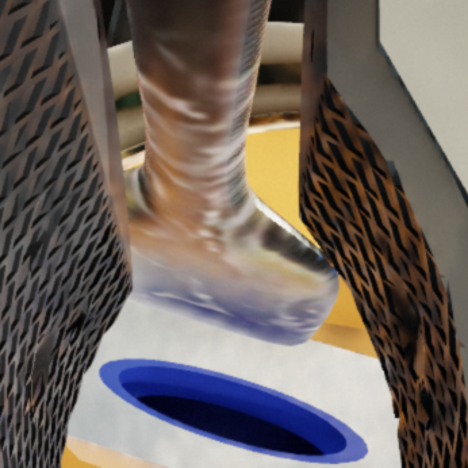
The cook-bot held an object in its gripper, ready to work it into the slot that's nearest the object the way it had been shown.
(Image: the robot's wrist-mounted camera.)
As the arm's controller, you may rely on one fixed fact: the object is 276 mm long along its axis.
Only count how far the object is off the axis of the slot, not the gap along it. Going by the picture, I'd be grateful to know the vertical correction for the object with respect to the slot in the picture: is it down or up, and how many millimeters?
Down, 10.7 mm

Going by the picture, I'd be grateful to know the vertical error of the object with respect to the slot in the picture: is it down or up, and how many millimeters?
Up, 10.7 mm

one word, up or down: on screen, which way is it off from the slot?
up

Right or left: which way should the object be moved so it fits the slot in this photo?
right

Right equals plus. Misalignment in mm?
-5.9 mm

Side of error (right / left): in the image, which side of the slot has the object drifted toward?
Left
